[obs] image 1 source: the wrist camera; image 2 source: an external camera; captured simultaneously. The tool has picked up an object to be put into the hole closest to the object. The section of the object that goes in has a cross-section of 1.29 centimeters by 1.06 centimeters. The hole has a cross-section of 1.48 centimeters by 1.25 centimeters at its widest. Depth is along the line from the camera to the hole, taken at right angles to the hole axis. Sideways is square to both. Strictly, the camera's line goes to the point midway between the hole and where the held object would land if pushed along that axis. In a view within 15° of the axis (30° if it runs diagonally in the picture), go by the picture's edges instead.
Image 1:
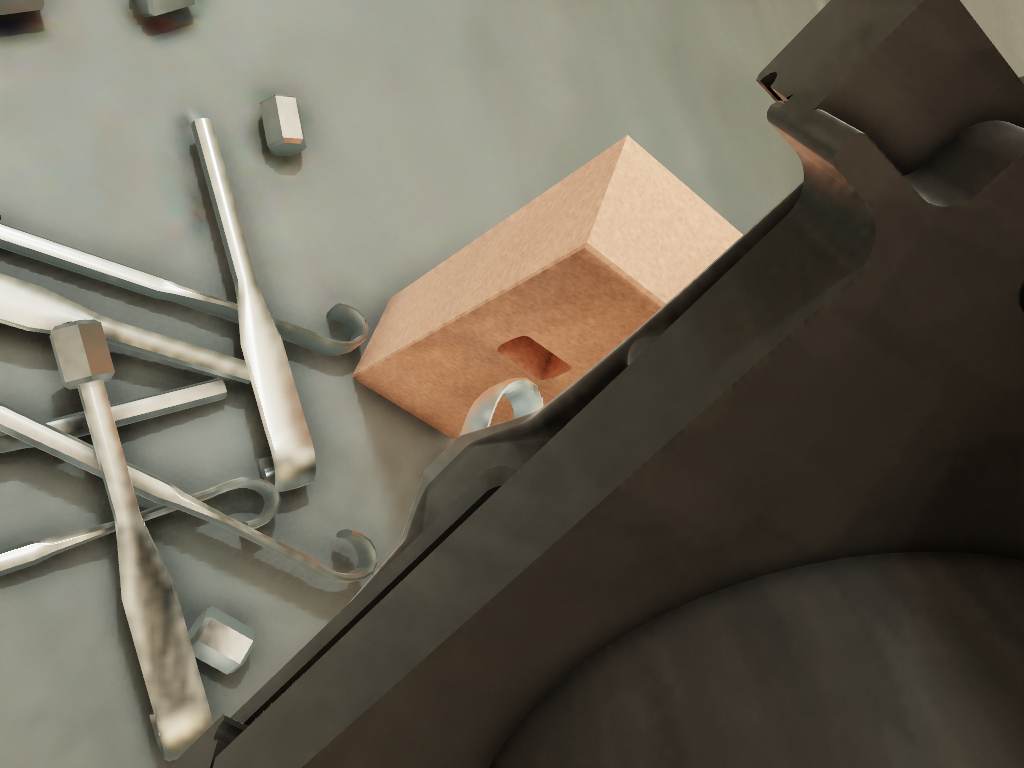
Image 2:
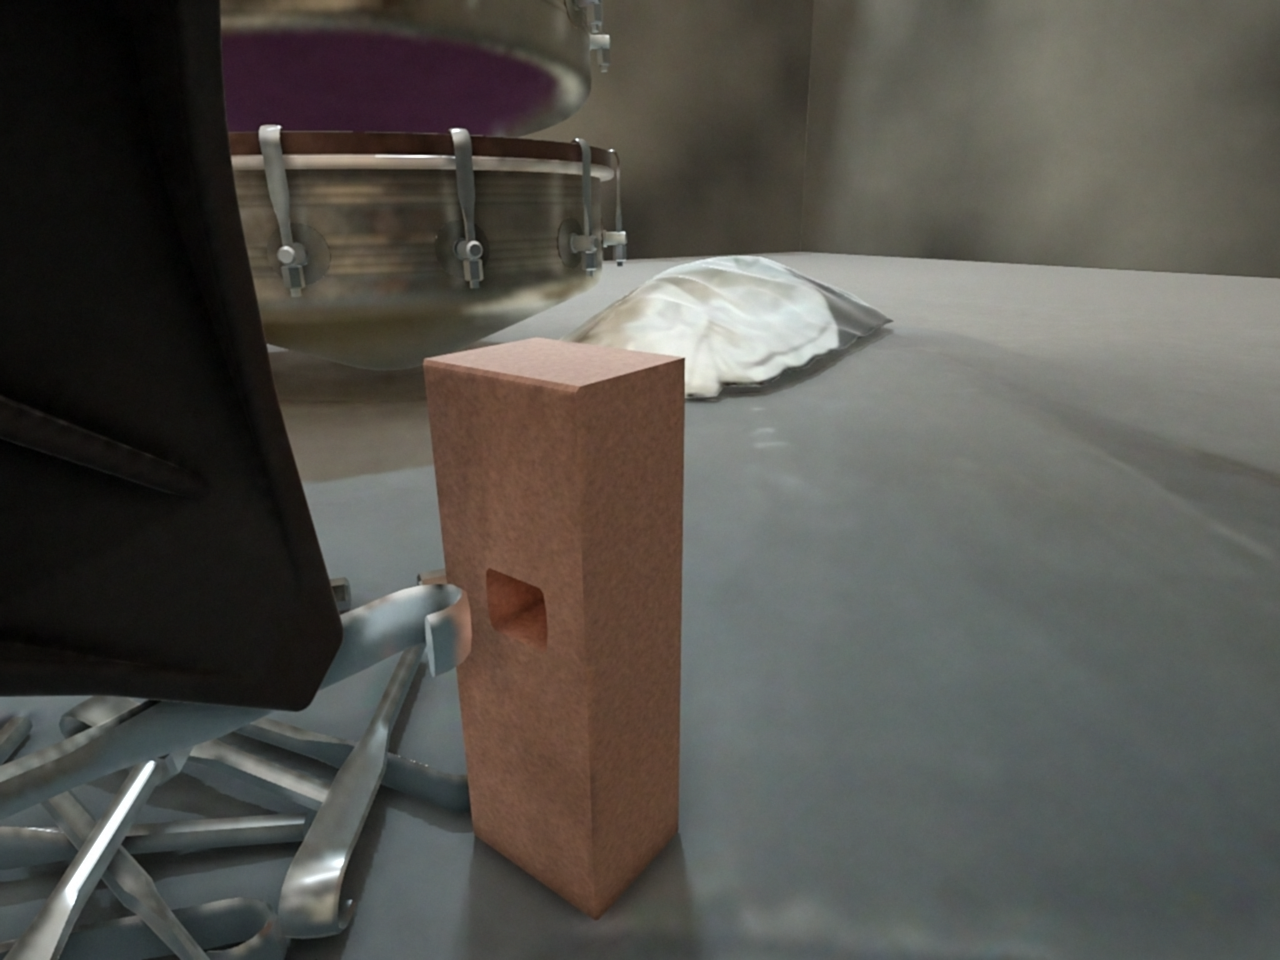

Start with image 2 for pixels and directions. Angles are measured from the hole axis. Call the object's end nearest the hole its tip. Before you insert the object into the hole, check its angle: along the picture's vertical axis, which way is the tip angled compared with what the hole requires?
Down
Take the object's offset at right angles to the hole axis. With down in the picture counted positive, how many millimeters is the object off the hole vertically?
-3.5 mm
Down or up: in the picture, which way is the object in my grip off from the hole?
up
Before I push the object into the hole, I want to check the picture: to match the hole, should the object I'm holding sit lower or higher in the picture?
lower
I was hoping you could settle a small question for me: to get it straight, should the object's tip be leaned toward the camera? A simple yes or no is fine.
No
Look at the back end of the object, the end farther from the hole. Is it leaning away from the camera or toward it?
Away
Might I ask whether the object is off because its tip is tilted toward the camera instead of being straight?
Yes
